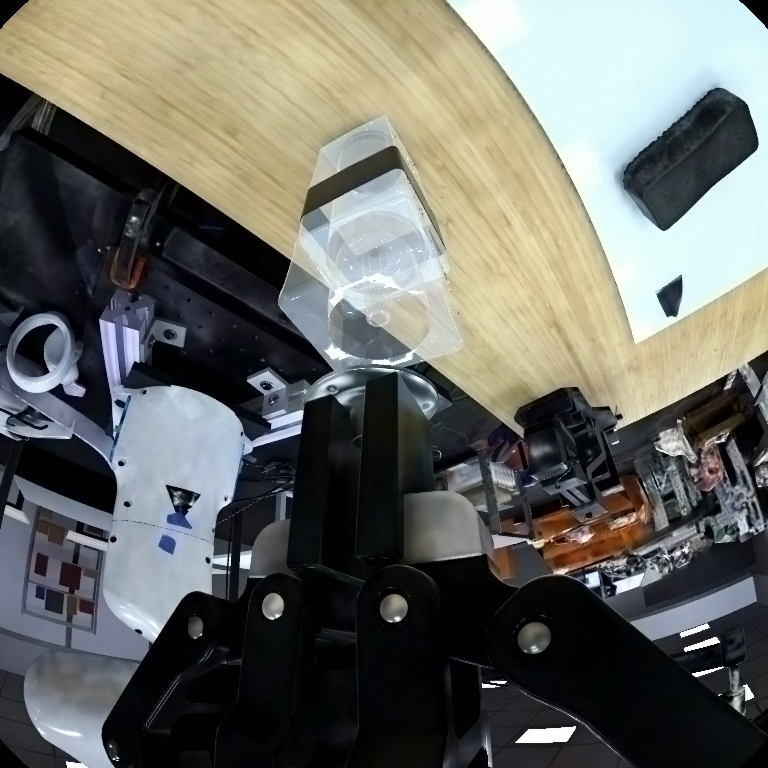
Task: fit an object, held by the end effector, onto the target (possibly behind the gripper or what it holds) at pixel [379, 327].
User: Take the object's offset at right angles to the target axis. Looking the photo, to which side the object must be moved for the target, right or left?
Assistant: Right
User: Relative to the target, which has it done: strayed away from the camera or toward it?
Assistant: toward
